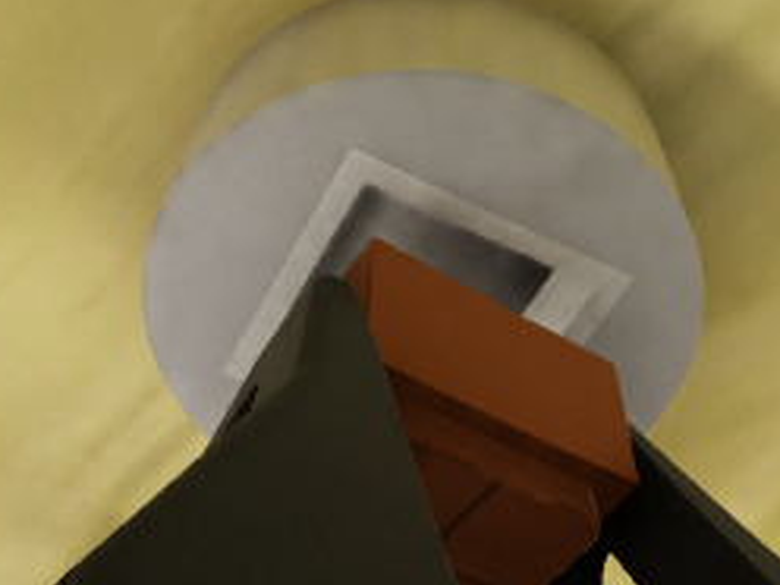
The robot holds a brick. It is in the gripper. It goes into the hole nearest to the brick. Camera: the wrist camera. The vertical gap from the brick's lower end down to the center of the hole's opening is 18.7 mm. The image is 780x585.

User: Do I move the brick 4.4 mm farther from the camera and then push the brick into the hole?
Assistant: No. Turn the brick 6° counterclockwise, as seen from its tail end. Then make that move, and slide it straight in.
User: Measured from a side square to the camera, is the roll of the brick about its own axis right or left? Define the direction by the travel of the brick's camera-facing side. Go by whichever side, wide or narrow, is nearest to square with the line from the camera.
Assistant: Right
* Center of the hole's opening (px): [421, 330]
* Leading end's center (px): [418, 398]
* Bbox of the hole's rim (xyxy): [254, 181, 597, 454]
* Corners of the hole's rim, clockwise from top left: [364, 181], [597, 287], [471, 454], [254, 366]
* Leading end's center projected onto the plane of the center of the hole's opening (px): [420, 302]
